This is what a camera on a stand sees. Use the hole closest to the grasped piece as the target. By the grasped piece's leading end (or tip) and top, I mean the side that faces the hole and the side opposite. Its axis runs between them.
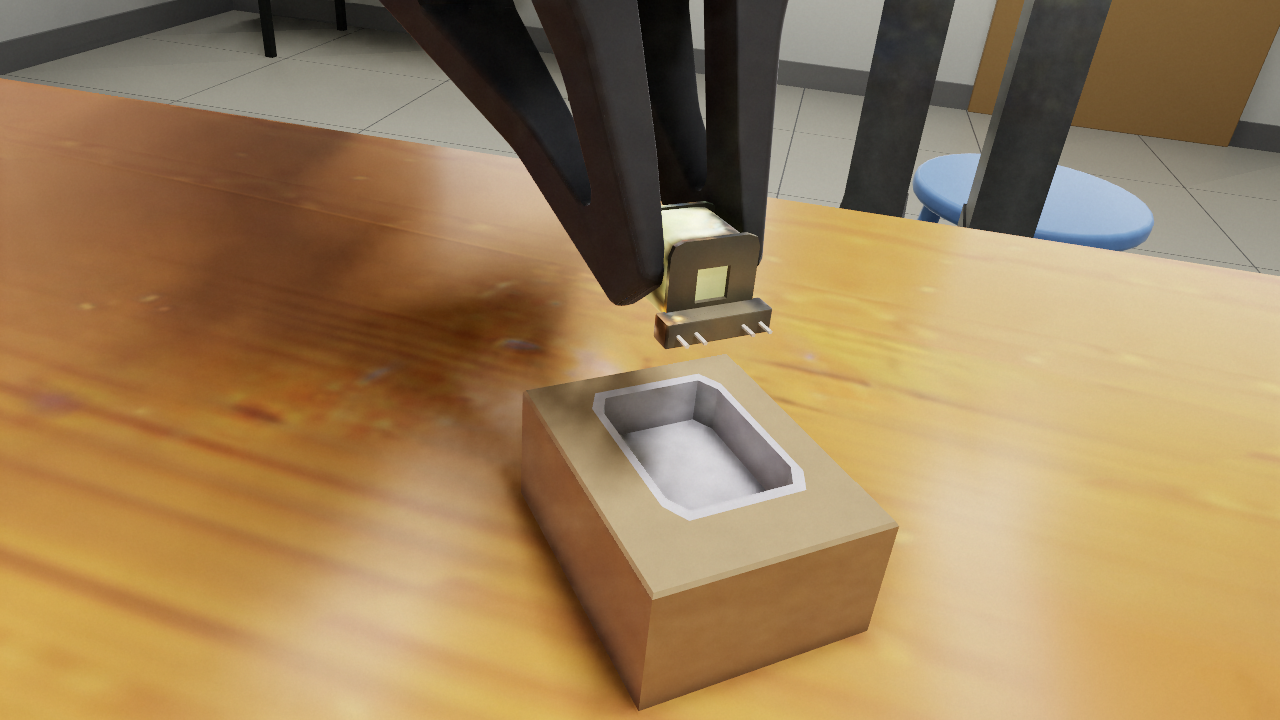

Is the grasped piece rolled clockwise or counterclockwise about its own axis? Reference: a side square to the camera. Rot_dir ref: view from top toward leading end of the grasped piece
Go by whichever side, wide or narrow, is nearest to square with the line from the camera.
counterclockwise

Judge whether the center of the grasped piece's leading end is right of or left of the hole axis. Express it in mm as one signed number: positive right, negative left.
-3.8

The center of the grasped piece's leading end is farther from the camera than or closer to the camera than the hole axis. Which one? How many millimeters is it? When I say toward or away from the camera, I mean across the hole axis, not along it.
1.0 mm farther

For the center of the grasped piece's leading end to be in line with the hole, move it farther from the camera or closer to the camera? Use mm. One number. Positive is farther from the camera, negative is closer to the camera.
-1.0
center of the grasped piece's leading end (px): (686, 309)
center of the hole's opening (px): (694, 438)
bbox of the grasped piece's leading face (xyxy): [601, 268, 780, 360]
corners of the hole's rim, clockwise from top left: (594, 400), (707, 378), (804, 481), (677, 513)
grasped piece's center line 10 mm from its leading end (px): (692, 248)
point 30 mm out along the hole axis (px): (717, 271)
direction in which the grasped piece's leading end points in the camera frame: [-0.07, 0.86, 0.51]
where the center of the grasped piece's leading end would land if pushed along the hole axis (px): (671, 432)
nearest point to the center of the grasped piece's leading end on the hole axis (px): (711, 316)
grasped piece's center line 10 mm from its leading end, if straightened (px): (693, 248)
